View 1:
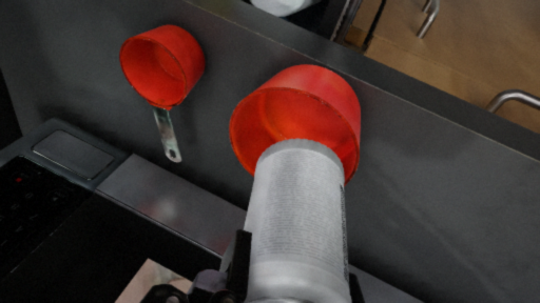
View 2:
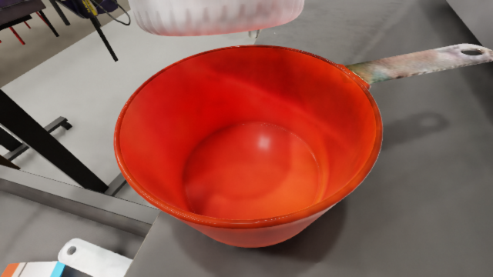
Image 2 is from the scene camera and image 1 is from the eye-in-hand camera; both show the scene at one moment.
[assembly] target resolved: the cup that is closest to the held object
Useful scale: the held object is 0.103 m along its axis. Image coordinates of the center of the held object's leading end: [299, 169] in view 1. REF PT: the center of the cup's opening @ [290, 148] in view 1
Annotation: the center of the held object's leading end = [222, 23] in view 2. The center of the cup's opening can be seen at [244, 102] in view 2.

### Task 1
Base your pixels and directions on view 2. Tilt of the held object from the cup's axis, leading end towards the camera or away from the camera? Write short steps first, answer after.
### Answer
If it were straight, the held object would be seen about 70° from end-on
It's seen about 84° from end-on
Its rear end leans 84 - 70 = 14° away from the camera, so its leading end points towards the camera
Final answer: towards

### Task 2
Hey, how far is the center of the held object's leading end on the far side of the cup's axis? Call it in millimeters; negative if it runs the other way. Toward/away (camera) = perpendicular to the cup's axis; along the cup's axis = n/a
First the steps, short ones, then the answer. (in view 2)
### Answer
View 2: leading end at [222, 23], cup at [244, 102]
View 1: leading end at [299, 169], cup at [290, 148]
Let g be the gap along the axis, d the offset away from view 2's camera, and s the offset to the right in view 2
s ≈ -4.3 mm
In view 2 it looks 26.9 mm out along the axis: 0.77 g + 0.63 d + 0.02 s = 26.9
In view 1 it looks 11.0 mm across the axis (right is positive): 0.91 d + 0.43 s = 11.0
Solving: g = 23.5 mm, d = 14.1 mm
Final answer: 14.1
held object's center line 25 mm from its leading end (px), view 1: [297, 199]
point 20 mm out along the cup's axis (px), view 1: [280, 167]
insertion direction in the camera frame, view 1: [0.36, -0.60, 0.71]
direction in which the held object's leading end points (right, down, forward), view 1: [0.12, -0.64, 0.76]
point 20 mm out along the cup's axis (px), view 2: [239, 51]
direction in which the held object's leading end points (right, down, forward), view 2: [0.07, 0.82, 0.57]
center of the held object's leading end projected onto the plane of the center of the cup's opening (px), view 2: [231, 82]
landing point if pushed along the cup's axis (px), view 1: [310, 146]
